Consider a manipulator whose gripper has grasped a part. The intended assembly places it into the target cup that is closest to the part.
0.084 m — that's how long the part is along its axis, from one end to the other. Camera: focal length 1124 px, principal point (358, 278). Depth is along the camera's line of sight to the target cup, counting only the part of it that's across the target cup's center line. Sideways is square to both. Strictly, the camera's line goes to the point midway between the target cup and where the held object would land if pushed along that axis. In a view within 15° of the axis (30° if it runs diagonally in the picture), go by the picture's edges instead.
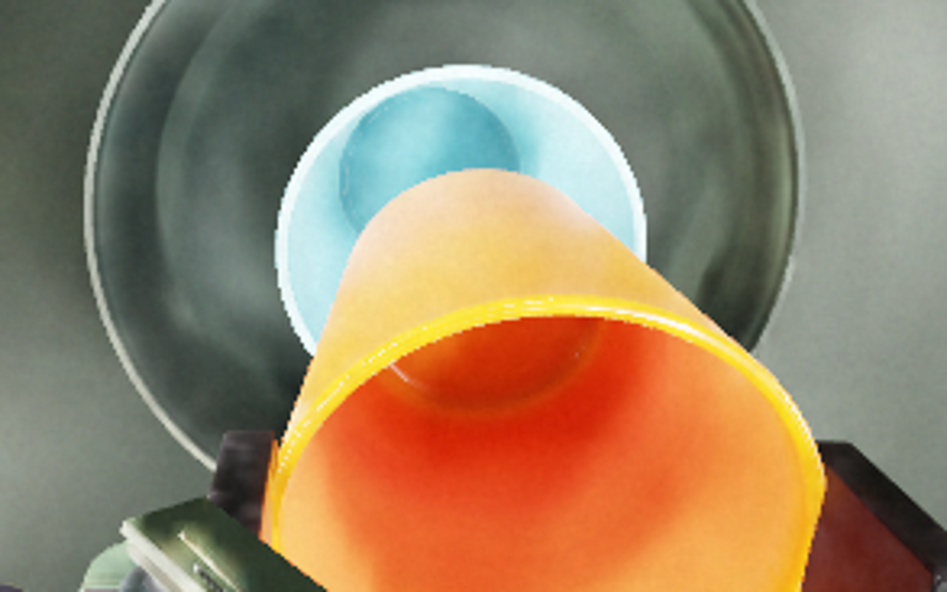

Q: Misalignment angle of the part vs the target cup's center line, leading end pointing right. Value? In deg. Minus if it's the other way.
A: 4
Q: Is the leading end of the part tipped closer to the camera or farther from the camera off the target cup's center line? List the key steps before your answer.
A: Leading end at (477, 293)
50 mm back along its center line: (510, 423)
If it were straight, that would be at (515, 384)
The difference has a component of 34.7 px farther from the camera
At about 5.63 px/mm, that's 34.7 / 5.63 = 6.2 mm
Its back end leans asin(6.2 / 50) = 7° that way, so its leading end points closer to the camera
Answer: Closer
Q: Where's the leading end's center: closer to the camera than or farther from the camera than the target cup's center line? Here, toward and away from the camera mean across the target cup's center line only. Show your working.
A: Leading end at (477, 293), target cup at (461, 255)
Gap along the axis ≈ 8.1 mm
Pushed straight in, it lands at (472, 281)
Its miss has a component of 28.7 px farther from the camera
Scale that way ≈ 4.52 px/mm
Offset = 28.7 / 4.52 = 6.3 mm
Answer: Farther
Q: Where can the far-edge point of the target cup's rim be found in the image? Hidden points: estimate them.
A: (524, 403)
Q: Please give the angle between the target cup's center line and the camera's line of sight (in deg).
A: 17°
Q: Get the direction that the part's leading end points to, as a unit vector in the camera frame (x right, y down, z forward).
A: [-0.01, -0.42, 0.91]
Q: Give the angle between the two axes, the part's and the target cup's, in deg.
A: 8°
